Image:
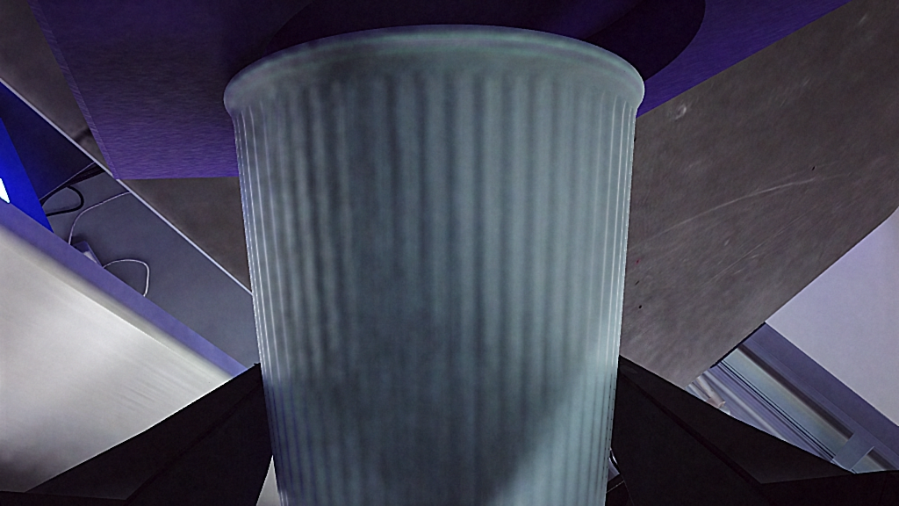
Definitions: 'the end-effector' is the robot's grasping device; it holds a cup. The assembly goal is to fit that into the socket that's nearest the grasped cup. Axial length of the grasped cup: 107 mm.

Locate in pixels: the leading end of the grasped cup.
x=433, y=105

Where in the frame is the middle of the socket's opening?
x=477, y=72

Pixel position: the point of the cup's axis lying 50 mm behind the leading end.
x=438, y=347

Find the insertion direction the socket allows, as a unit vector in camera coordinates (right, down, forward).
[-0.13, -0.99, 0.11]

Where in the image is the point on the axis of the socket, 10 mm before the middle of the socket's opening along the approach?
x=483, y=118

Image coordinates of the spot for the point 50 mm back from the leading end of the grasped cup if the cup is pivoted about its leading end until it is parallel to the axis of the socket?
x=464, y=347

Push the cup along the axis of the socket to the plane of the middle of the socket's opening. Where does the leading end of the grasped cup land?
x=429, y=77

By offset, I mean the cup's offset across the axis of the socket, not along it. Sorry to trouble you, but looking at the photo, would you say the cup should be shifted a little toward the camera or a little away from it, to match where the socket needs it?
away

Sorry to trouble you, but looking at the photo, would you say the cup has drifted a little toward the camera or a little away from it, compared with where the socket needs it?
toward

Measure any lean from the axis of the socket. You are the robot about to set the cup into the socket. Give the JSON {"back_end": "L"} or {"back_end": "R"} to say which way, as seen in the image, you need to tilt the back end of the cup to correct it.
{"back_end": "R"}

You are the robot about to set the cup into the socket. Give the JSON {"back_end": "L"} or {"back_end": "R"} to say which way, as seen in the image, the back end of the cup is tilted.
{"back_end": "L"}

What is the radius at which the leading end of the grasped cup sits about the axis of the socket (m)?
0.0101 m
